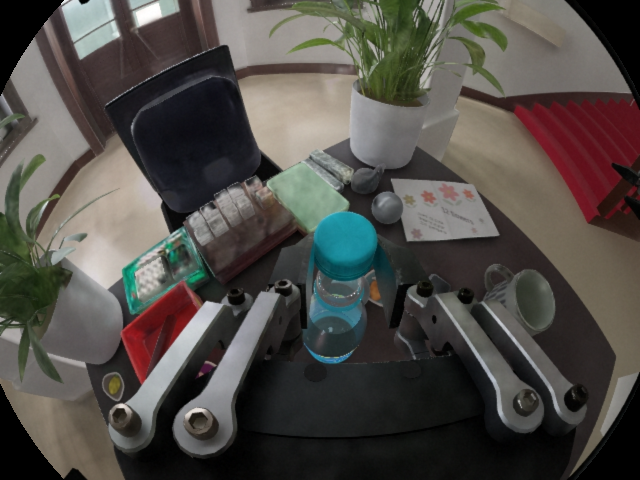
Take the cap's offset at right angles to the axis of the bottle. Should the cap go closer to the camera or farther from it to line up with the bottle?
Closer

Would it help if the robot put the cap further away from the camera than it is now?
No

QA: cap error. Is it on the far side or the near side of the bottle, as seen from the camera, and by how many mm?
Far side, 11 mm
